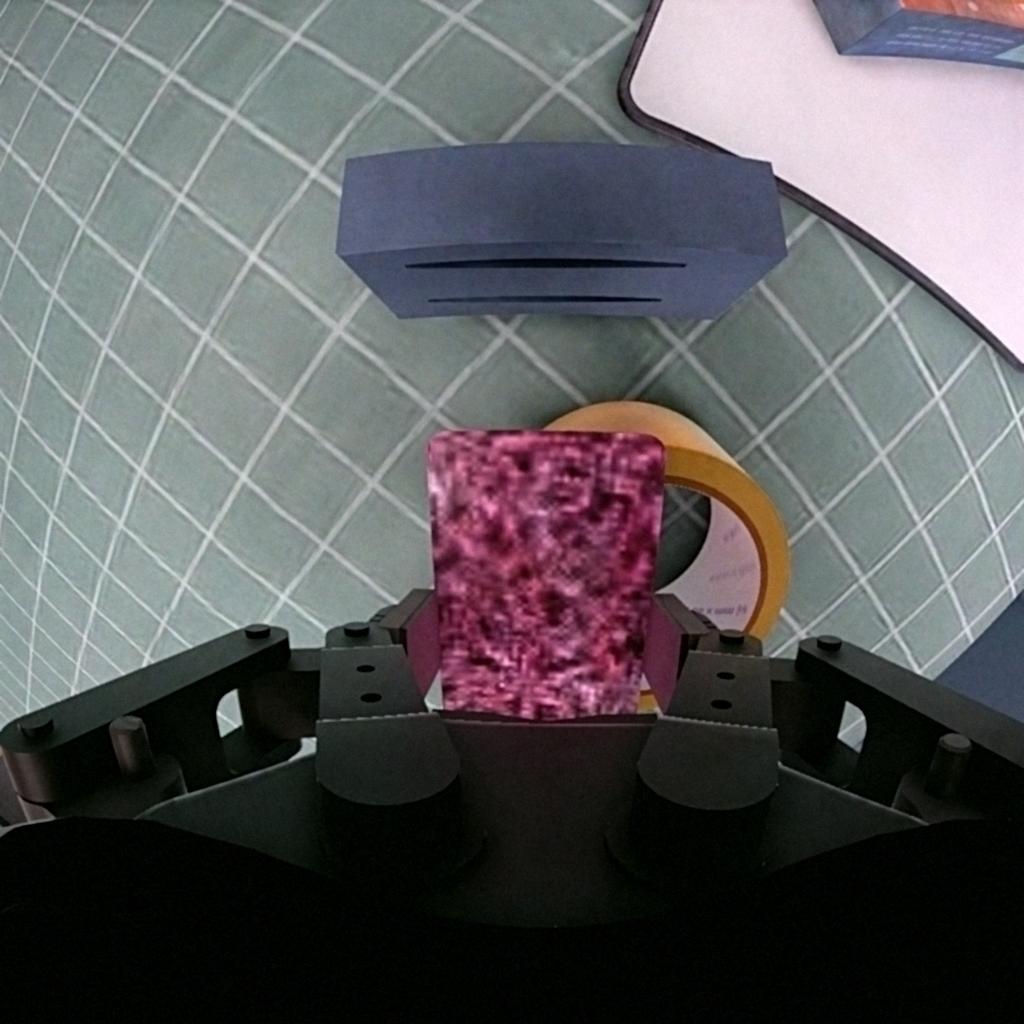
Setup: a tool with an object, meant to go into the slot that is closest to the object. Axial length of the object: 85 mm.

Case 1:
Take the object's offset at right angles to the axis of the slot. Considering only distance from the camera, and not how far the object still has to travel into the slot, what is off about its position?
It is too close to the camera

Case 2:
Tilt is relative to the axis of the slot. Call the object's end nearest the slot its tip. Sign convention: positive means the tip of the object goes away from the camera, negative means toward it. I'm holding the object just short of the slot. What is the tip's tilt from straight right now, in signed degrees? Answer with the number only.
-13
